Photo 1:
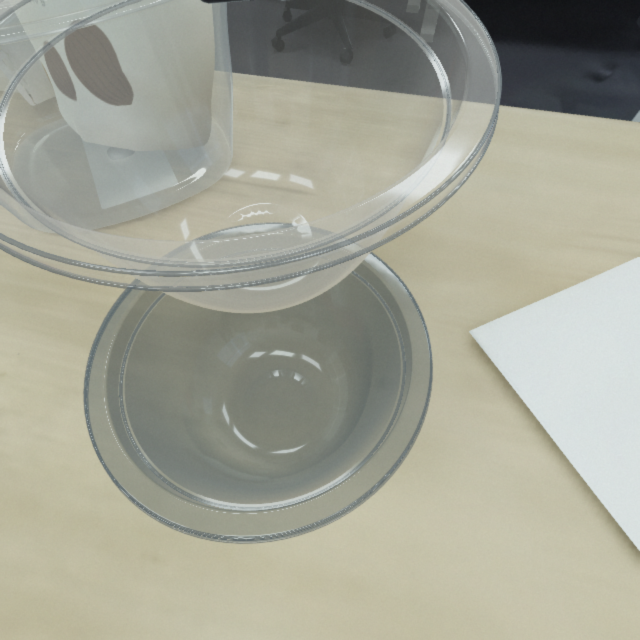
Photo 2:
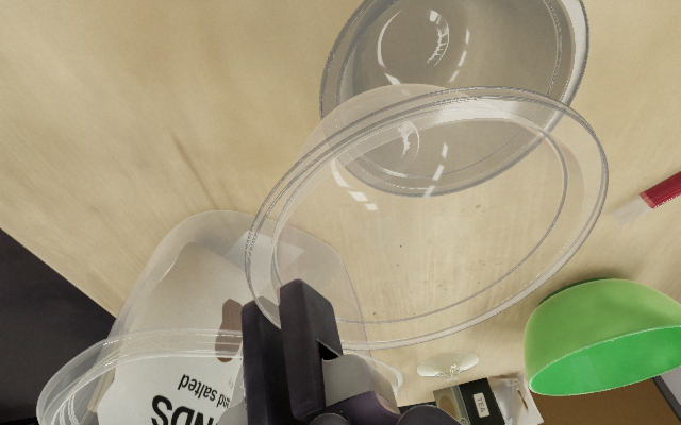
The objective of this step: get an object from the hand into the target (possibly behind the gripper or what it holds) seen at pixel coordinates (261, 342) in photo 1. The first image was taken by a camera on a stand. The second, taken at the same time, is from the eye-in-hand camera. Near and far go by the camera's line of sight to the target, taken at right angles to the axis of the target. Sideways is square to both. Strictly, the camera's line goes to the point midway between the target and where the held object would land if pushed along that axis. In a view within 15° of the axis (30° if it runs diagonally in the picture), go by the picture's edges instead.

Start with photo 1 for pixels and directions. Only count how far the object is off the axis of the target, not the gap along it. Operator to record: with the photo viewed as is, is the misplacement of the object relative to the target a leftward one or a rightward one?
Rightward

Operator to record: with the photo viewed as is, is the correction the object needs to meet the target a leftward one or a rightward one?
Leftward

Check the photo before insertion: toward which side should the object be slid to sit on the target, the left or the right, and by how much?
The left, 7.5 mm

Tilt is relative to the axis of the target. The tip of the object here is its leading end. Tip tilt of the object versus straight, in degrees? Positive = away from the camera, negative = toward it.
+5°

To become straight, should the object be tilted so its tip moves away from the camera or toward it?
It should be tilted so its tip moves toward the camera.

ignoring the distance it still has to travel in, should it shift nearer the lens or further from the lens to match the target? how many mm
nearer the lens, 29.9 mm
